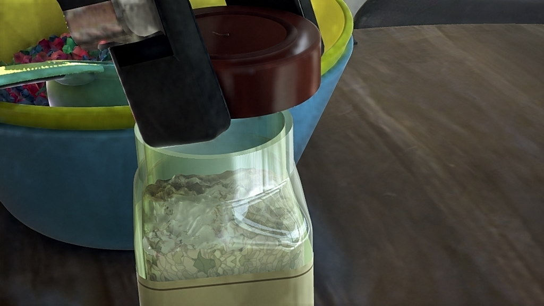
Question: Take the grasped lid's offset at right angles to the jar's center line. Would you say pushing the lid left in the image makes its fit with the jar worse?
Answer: No

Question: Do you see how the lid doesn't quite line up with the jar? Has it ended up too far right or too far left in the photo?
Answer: It's ended up too far right.

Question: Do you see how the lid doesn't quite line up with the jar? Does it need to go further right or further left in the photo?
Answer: It needs to go further left.

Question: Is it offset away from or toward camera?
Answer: Away

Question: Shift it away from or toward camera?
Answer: Toward
